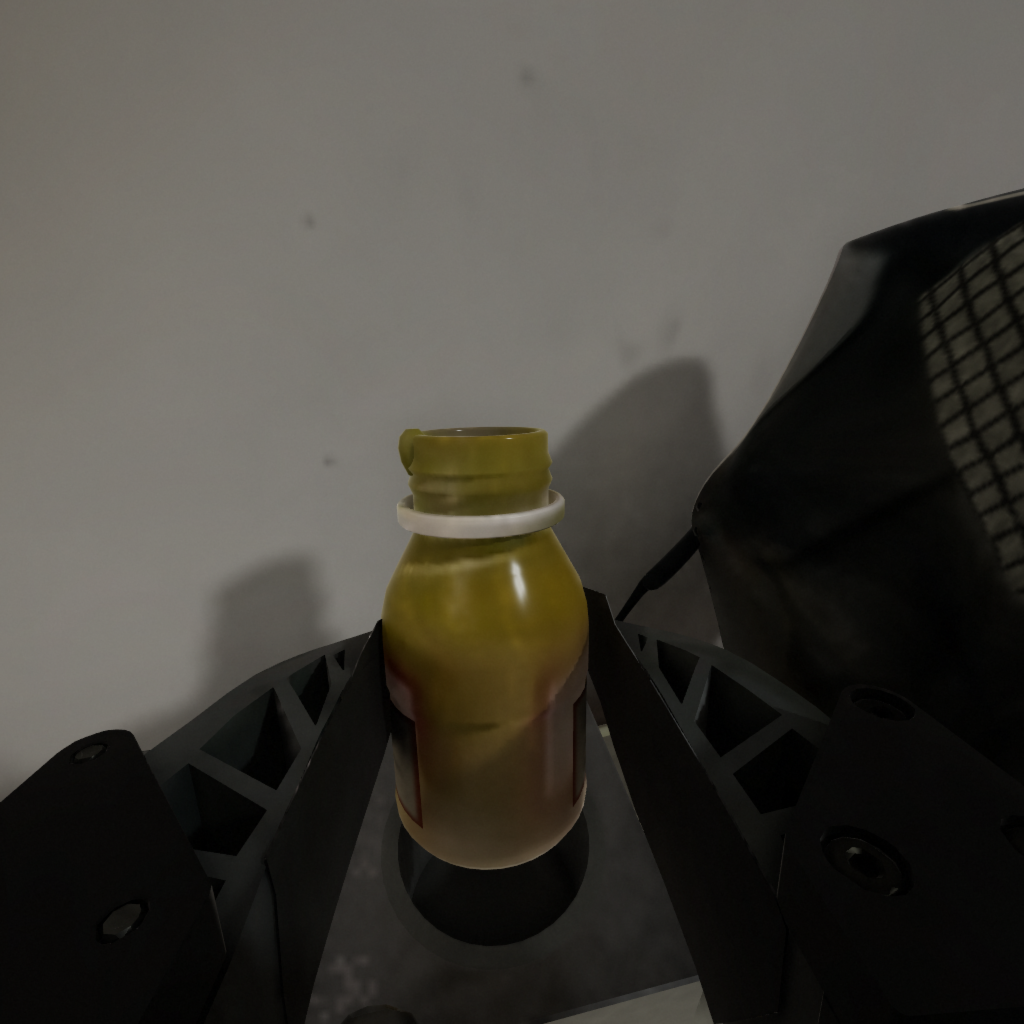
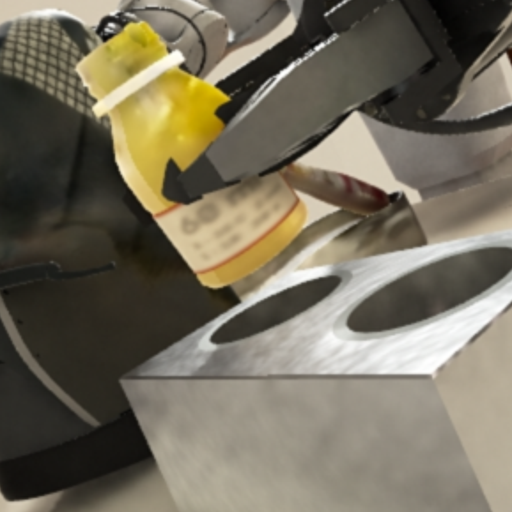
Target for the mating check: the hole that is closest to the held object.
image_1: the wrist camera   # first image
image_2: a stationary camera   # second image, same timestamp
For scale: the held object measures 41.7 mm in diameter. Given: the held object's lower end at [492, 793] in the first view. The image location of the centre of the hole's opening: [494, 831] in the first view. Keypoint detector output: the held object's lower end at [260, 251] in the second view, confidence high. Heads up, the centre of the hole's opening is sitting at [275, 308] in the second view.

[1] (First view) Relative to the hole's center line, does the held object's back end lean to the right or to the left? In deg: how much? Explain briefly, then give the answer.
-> Lower end at [492, 793]
50 mm back along its center line: [484, 583]
If it were straight, that would be at [490, 612]
The difference has a component of 6.4 px to the left
At about 5.24 px/mm, that's 6.4 / 5.24 = 1.2 mm
Its back end leans asin(1.2 / 50) = 1° that way, so its lower end points to the right
Answer: Left, 1°
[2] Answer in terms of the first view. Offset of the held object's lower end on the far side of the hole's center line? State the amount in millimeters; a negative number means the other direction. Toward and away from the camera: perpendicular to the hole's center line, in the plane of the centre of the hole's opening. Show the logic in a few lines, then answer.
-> The first view: lower end at [492, 793], hole at [494, 831]
The second view: lower end at [260, 251], hole at [275, 308]
Let g be the gap along the axis, d the offset away from the first view's camera, and s the offset to the right in the first view
s ≈ -0.4 mm
In the first view it looks 7.3 mm out along the axis: 0.52 g + 0.85 d = 7.3
In the second view it looks 18.6 mm out along the axis: 0.98 g - 0.08 d + 0.19 s = 18.6
Solving: g = 18.8 mm, d = -2.9 mm
Answer: -2.9
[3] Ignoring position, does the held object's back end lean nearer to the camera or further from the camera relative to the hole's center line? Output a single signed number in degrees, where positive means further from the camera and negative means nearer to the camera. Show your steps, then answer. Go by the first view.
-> If it were straight, the held object would be seen about 35° from end-on
It's seen about 48° from end-on
Its back end leans 48 - 35 = 13° further from the camera, so its lower end points nearer to the camera
Answer: +13
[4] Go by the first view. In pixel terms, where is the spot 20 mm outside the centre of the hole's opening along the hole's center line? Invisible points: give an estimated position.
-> [493, 777]
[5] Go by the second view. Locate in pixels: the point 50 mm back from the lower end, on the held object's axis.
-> [168, 125]
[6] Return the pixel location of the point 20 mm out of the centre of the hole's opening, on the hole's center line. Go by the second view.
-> [250, 251]
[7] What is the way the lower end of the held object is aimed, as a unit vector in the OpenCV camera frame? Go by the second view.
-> [0.56, 0.81, 0.16]
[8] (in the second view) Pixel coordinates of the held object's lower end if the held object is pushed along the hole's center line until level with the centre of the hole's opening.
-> [283, 303]
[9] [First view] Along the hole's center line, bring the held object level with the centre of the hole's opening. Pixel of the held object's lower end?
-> [492, 844]
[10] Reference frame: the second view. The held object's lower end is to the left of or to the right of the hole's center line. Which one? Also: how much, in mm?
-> Right, 2.8 mm
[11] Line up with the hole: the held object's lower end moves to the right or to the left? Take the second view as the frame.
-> Left
